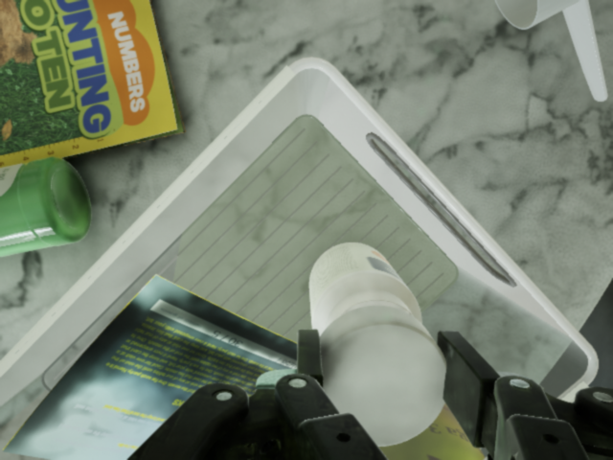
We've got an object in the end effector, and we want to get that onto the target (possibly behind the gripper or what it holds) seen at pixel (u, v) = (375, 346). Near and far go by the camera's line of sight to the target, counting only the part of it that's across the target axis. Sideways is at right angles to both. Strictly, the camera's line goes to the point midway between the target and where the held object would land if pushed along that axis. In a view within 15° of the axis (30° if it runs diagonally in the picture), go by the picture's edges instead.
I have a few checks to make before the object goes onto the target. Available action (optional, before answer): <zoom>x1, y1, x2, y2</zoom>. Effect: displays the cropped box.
<zoom>270, 230, 460, 420</zoom>
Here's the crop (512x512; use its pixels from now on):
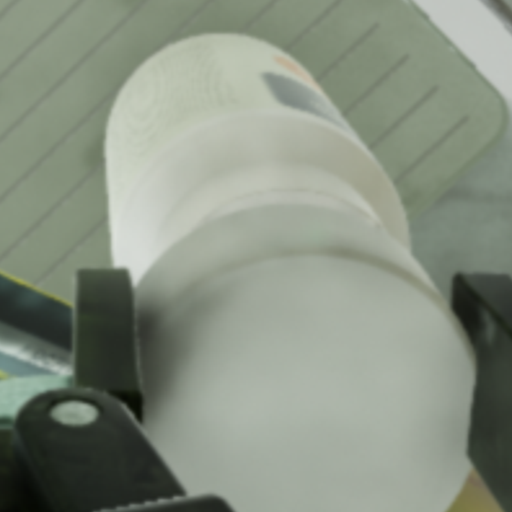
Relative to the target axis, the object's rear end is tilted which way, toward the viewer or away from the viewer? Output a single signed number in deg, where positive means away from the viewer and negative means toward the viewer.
+1
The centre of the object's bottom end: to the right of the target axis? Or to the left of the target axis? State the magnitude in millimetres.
Left, 3.0 mm
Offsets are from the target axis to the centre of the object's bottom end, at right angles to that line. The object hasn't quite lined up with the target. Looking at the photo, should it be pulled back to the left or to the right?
It should be pulled back to the right.
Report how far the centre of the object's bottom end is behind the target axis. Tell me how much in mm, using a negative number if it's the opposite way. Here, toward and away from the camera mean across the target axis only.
-3.5
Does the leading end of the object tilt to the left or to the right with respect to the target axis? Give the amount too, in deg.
0 degrees
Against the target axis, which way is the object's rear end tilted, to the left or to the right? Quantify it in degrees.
0 degrees
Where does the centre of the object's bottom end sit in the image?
[280, 363]
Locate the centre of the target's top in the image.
[283, 313]
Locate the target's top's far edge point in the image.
[325, 427]
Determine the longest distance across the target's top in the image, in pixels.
265 px
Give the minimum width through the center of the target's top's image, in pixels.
243 px
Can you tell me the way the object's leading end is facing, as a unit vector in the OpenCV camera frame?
[-0.03, -0.19, 0.98]
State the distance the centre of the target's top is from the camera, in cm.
19.7 cm
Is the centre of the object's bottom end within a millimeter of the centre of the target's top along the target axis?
No
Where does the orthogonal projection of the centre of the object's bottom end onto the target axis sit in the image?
[308, 378]
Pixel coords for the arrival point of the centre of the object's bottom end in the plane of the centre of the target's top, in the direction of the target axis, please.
[258, 300]
